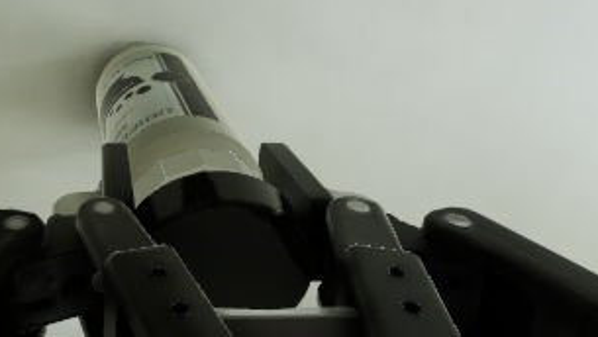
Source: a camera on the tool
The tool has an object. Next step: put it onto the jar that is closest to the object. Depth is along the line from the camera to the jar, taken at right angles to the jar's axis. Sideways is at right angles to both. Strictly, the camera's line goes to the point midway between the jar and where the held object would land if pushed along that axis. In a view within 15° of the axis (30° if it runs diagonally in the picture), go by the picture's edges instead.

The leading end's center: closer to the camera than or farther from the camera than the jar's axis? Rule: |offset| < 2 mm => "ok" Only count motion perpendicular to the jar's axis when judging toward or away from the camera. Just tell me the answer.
ok
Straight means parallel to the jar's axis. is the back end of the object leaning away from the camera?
yes
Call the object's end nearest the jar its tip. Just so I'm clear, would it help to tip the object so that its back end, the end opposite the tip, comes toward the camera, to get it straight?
Yes
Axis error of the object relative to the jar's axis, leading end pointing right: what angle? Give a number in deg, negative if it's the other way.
5.3
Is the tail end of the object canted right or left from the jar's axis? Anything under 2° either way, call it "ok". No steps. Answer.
left
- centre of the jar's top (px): (203, 229)
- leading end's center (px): (209, 242)
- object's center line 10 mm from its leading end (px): (218, 273)
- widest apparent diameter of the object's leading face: 177 px
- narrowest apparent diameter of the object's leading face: 134 px
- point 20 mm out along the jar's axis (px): (225, 285)
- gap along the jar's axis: 0.51 cm
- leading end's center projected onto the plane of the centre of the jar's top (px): (204, 230)
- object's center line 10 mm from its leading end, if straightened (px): (221, 270)
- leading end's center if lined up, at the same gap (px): (208, 242)
